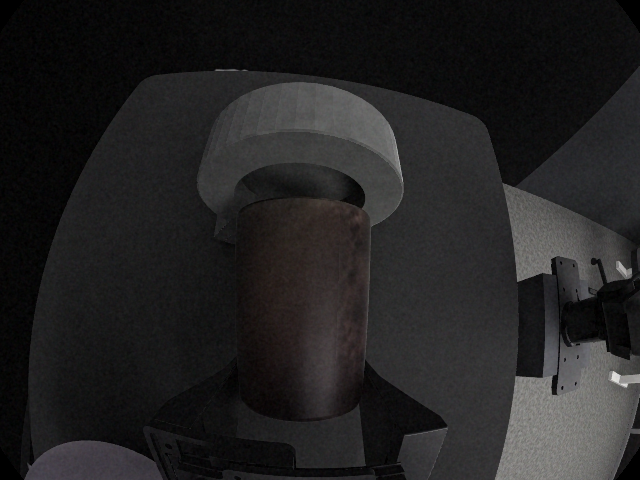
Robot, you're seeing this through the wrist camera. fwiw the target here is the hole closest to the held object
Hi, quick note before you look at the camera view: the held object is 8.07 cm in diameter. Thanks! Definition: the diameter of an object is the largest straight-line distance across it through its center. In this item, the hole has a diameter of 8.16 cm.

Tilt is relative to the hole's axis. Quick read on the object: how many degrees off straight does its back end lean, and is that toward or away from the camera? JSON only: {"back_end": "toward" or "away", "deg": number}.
{"back_end": "away", "deg": 7}
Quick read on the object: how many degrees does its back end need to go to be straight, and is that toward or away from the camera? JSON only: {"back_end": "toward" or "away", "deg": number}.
{"back_end": "toward", "deg": 7}
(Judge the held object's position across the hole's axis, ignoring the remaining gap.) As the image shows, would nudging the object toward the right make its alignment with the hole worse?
Yes
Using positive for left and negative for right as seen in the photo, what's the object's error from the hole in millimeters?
-3.2 mm
